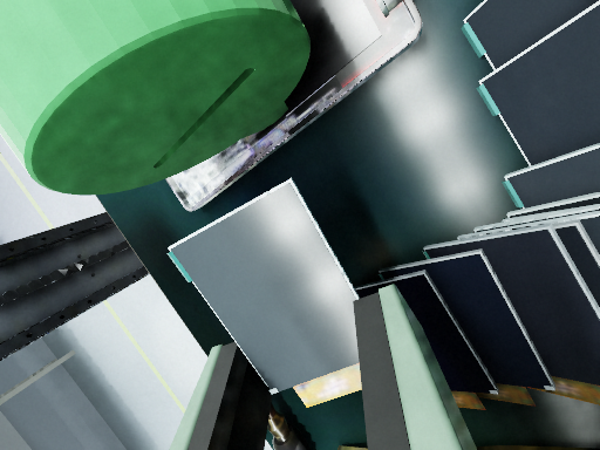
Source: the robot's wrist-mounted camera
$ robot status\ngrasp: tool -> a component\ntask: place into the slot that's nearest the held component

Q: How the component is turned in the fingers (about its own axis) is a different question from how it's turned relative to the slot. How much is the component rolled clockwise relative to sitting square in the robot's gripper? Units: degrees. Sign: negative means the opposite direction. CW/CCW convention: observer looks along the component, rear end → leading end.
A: 7.8
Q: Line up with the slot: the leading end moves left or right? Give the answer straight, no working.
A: right
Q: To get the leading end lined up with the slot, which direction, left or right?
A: right
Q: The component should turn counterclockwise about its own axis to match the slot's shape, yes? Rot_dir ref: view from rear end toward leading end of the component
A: yes
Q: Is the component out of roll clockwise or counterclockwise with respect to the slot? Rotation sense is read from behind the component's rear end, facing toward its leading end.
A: clockwise
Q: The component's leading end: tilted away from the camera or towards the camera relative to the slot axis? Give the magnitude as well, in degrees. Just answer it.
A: towards, 6.3 deg
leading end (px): (222, 215)
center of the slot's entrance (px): (195, 126)
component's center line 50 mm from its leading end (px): (310, 348)
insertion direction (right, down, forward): [-0.52, -0.85, -0.10]
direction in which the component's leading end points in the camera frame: [-0.50, -0.84, -0.21]
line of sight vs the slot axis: 69.7 deg
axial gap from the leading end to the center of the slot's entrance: 24.2 mm
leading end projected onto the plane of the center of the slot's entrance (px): (174, 140)
